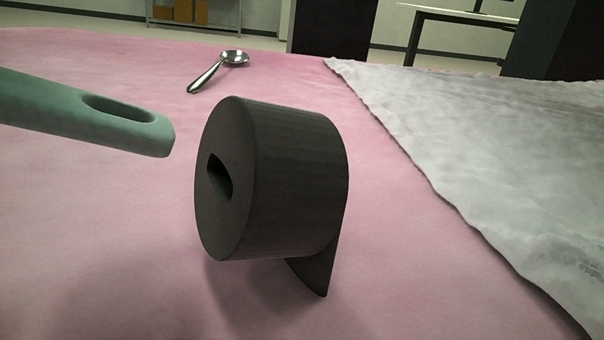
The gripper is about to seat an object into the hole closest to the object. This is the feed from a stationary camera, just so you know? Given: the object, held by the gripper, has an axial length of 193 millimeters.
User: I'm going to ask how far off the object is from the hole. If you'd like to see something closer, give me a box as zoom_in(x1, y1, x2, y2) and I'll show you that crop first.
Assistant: zoom_in(0, 0, 320, 320)
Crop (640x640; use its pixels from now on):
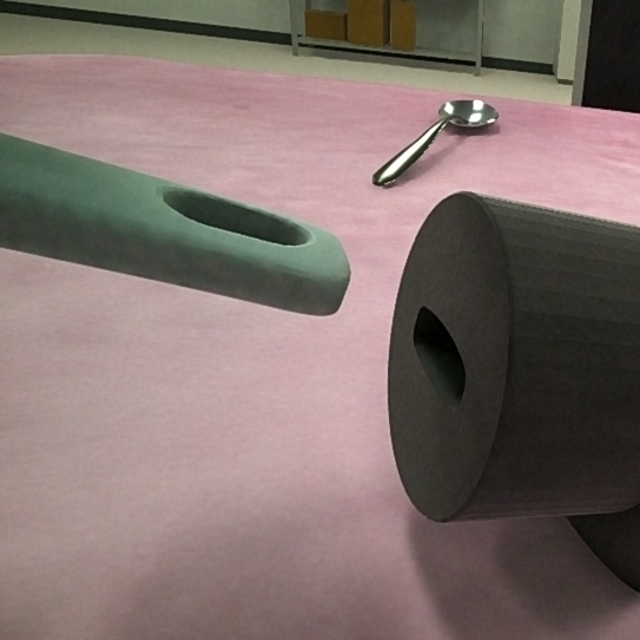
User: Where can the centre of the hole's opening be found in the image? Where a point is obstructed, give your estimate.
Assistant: (437, 354)
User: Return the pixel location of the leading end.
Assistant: (340, 273)
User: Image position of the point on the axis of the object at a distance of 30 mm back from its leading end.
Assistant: (80, 204)
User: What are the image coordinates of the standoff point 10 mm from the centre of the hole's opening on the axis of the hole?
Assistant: (369, 349)
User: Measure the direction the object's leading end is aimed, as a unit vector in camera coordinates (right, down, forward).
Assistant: [0.77, 0.21, 0.60]
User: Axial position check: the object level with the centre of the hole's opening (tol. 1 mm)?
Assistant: No
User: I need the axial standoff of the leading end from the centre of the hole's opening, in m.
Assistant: 0.0145 m
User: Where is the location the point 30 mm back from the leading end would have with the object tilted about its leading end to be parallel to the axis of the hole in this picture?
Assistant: (74, 239)
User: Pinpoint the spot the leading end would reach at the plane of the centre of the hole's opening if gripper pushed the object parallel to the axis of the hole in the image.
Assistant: (441, 285)
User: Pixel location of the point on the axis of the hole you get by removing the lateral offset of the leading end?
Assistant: (335, 347)
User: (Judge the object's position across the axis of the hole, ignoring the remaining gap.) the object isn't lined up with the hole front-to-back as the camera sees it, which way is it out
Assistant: back, away from the camera
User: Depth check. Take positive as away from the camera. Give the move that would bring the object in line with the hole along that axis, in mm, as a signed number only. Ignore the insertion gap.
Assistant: -1.3
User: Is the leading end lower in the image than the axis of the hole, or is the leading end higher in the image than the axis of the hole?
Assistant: Higher
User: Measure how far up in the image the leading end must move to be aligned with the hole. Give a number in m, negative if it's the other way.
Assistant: -0.0102
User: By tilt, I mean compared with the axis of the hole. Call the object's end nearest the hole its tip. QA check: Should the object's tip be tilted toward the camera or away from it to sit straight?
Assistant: The tip should be tilted 4° toward the camera.
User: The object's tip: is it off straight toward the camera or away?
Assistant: Away, by 4°.
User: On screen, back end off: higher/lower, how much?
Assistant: Higher, 8°
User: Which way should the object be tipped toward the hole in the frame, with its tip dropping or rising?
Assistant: rising
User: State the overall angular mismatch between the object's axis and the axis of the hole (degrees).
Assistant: 9 deg
